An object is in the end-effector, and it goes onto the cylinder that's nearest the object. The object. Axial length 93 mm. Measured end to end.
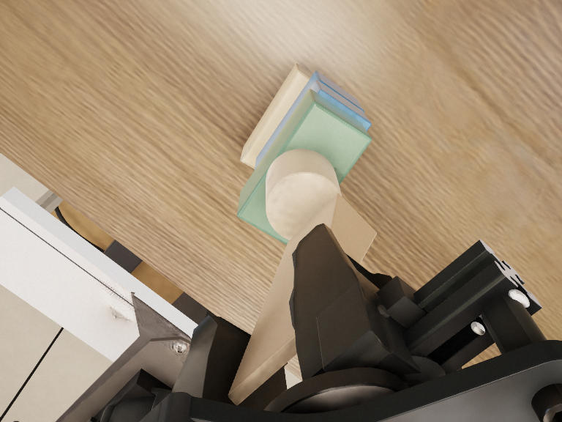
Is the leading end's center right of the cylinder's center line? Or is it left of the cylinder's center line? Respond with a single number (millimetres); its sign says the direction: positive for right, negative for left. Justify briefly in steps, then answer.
Leading end at [330, 235], cylinder at [305, 209]
Gap along the axis ≈ 5.9 mm
Pushed straight on, it lands at [328, 228]
Its miss has a component of 20.0 px right
Scale that way ≈ 2.65 px/mm
Offset = 20.0 / 2.65 = 7.5 mm
Answer: 7.5

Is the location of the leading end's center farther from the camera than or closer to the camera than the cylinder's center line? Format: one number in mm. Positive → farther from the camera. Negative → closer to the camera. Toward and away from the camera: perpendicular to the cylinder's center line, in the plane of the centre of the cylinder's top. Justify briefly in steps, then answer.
Leading end at [330, 235], cylinder at [305, 209]
Gap along the axis ≈ 5.9 mm
Pushed straight on, it lands at [328, 228]
Its miss has a component of 23.7 px farther from the camera
Scale that way ≈ 2.42 px/mm
Offset = 23.7 / 2.42 = 9.8 mm
Answer: 9.8

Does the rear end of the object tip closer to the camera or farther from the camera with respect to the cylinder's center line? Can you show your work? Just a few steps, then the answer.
Leading end at [330, 235]
50 mm back along its center line: [304, 285]
If it were straight, that would be at [346, 309]
The difference has a component of 27.0 px closer to the camera
At about 3.02 px/mm, that's 27.0 / 3.02 = 8.9 mm
Its rear end leans asin(8.9 / 50) = 10° that way, so its leading end points farther from the camera
Answer: closer

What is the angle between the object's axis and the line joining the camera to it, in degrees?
19°

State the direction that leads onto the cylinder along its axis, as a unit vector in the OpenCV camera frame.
[-0.01, -0.38, 0.92]

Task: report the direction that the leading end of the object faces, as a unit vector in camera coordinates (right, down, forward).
[0.23, -0.24, 0.94]
